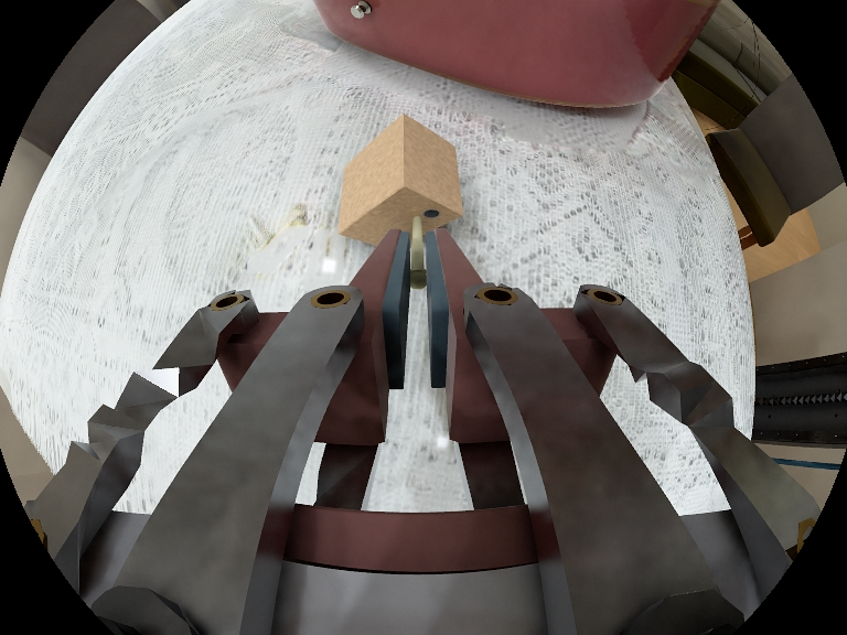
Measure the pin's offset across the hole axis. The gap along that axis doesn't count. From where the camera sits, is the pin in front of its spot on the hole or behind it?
behind

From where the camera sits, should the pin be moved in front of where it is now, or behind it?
in front

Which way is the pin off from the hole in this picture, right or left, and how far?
Left, 5.7 mm

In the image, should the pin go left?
No

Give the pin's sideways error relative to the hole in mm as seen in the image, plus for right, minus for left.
-5.7 mm
